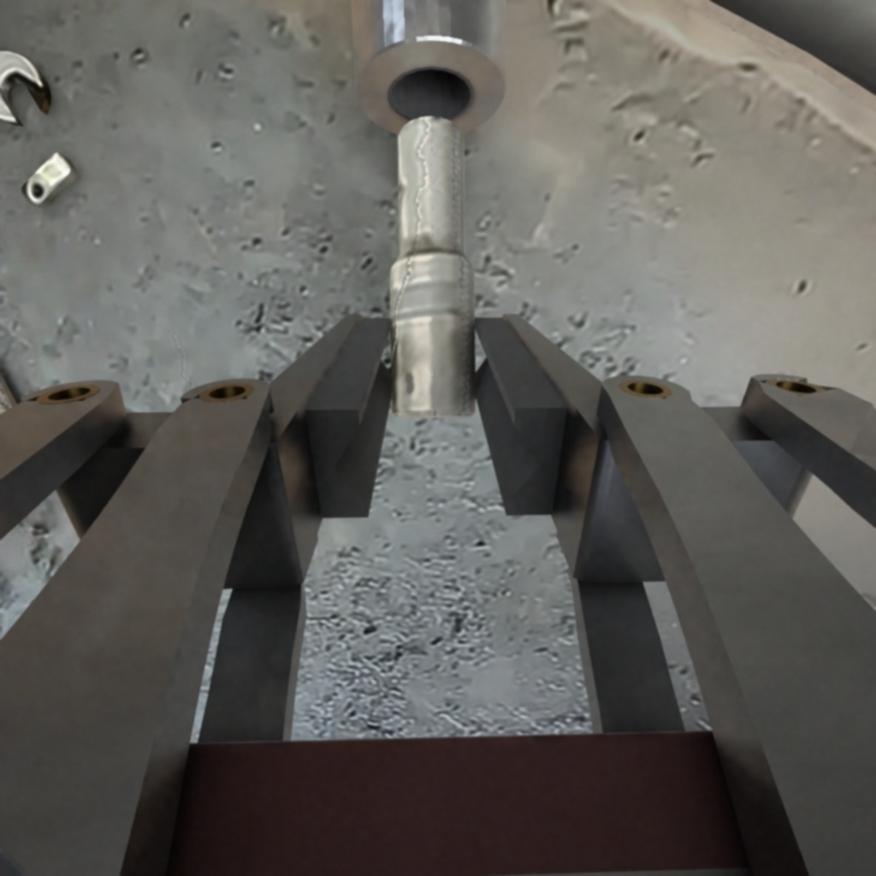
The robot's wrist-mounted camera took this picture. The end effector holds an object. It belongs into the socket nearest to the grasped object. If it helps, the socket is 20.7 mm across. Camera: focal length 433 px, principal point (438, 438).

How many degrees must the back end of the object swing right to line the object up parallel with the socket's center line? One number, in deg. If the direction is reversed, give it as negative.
1
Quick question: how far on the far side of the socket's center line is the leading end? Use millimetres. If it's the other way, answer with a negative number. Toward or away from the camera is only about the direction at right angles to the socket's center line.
2.3
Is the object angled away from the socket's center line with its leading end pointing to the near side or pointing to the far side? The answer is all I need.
far side
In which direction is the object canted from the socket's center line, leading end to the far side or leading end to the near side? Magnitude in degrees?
6° to the far side
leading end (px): (430, 138)
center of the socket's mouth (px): (430, 97)
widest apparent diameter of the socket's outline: 79 px
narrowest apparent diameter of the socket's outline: 52 px
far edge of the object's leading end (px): (431, 159)
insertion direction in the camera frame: [-0.03, -0.99, -0.12]
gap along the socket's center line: 8.7 mm
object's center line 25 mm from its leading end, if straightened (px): (433, 235)
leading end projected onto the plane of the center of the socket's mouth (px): (429, 103)
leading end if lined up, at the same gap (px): (431, 133)
